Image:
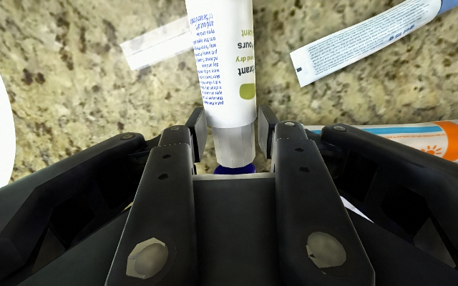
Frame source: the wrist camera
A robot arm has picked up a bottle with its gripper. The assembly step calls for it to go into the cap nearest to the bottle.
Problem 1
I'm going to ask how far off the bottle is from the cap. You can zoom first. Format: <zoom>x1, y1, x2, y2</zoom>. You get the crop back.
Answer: <zoom>110, 0, 390, 280</zoom>
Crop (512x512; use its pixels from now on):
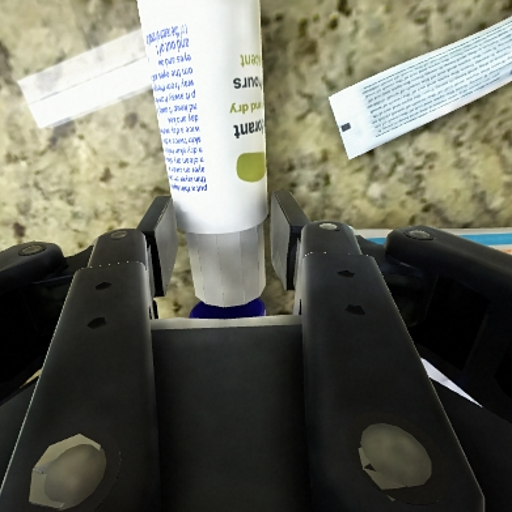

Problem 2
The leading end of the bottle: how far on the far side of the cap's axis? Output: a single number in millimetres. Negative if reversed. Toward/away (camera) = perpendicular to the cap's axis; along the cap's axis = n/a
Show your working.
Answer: Leading end at (229, 285), cap at (227, 309)
Gap along the axis ≈ 14.1 mm
Pushed straight in, it lands at (232, 312)
Its miss has a component of 3.9 px toward the camera
Scale that way ≈ 1.01 px/mm
Offset = 3.9 / 1.01 = 3.9 mm
Final answer: -3.9

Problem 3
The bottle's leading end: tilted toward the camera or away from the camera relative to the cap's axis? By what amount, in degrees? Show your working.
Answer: If it were straight, the bottle would be seen about 66° from end-on
It's seen about 57° from end-on
Its tail end leans 66 - 57 = 9° toward the camera, so its leading end points away from the camera
Final answer: Away, 9 degrees

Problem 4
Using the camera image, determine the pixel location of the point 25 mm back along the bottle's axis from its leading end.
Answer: (224, 235)

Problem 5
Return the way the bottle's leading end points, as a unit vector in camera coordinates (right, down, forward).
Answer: [0.11, 0.88, 0.47]
